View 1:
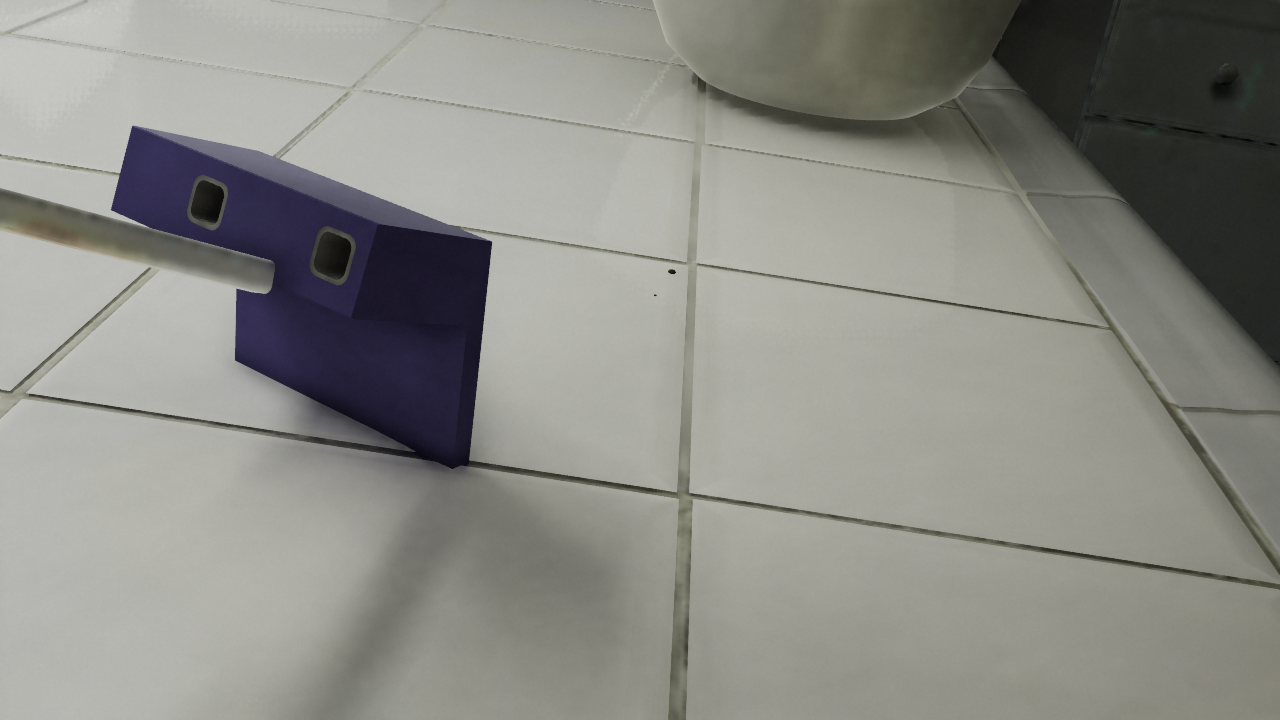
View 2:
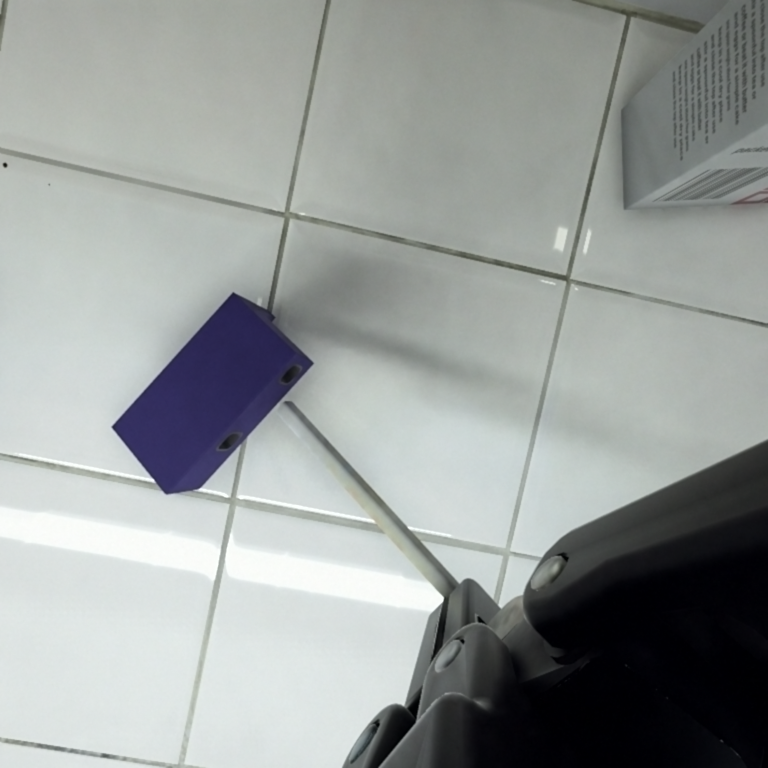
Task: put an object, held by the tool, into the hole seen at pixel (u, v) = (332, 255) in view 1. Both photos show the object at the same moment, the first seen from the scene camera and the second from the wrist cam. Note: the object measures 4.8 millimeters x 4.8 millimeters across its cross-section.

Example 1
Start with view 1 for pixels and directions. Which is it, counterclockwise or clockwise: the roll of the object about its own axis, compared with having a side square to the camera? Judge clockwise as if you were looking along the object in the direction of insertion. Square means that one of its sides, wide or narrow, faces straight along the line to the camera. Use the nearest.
counterclockwise
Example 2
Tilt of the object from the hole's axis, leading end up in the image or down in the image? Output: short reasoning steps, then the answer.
Leading end at [260, 276]
30 mm back along its center line: [89, 232]
If it were straight, that would be at [81, 260]
The difference has a component of 28.3 px up in the image
At about 8.24 px/mm, that's 28.3 / 8.24 = 3.4 mm
Its tail end leans asin(3.4 / 30) = 7° that way, so its leading end points down in the image
Answer: down
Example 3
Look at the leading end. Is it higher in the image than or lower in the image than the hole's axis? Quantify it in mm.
lower, 3.9 mm
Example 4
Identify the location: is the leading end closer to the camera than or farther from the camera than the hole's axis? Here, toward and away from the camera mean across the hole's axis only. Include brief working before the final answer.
View 1: leading end at [260, 276], hole at [332, 255]
View 2: leading end at [284, 407], hole at [290, 374]
Let g be the gap along the axis, d the offset away from view 1's camera, and s the offset downward in view 1
s ≈ 3.9 mm
In view 1 it looks 9.5 mm out along the axis: 0.67 g + 0.75 d - 0.01 s = 9.5
In view 2 it looks 8.1 mm across the axis (down is positive): 0.92 d - 0.39 s = 8.1
Solving: g = 2.5 mm, d = 10.5 mm
Answer: farther
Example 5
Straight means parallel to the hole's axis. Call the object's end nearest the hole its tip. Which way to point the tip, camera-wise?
Toward the camera.
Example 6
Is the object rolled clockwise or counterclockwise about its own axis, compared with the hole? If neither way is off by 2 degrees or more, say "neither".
counterclockwise
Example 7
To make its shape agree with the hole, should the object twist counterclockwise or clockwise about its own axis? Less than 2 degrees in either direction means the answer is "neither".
clockwise
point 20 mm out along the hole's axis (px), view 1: [224, 243]
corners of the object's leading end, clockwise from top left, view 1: [250, 258], [276, 260], [270, 294], [244, 291]
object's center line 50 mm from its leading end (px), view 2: [403, 537]
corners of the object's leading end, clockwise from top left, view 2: [283, 400], [293, 401], [285, 413], [274, 413]
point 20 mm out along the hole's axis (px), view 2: [339, 422]
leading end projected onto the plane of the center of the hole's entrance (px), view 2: [278, 401]
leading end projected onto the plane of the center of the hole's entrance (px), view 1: [274, 277]
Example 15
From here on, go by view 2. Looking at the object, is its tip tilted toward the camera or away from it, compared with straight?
away
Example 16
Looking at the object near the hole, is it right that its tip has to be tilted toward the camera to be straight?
Yes
